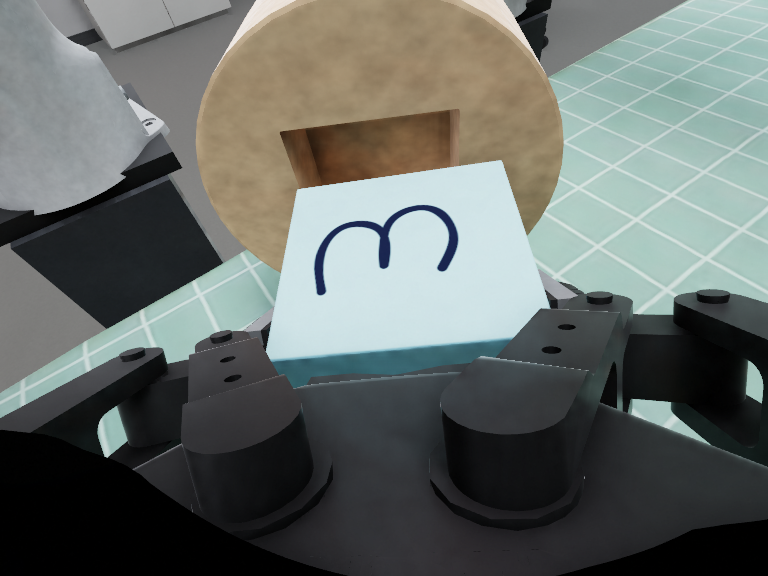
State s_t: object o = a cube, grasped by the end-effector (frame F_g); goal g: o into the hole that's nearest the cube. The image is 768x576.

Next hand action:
Shift the cube 11.2 mm left and 0.9 mm to the near side. Then push it straight in.
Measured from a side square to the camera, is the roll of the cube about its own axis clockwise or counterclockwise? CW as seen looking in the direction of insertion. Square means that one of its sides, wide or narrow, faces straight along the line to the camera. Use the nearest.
counterclockwise
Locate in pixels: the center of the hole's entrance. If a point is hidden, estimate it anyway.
(380, 194)
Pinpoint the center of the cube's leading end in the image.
(408, 247)
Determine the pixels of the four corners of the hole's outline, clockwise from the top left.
(279, 131), (459, 108), (457, 242), (323, 255)
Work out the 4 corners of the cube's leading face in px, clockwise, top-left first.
(296, 188), (502, 158), (492, 291), (344, 306)
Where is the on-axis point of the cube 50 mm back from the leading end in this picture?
(415, 359)
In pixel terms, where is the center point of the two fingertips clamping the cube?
(411, 312)
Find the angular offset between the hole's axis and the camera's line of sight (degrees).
38°
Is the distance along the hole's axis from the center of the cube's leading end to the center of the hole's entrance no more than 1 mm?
no
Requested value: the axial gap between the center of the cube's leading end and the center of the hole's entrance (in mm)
32.2 mm
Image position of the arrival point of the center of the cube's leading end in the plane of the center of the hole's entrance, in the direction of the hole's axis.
(405, 195)
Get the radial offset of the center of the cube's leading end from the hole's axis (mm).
11.2 mm
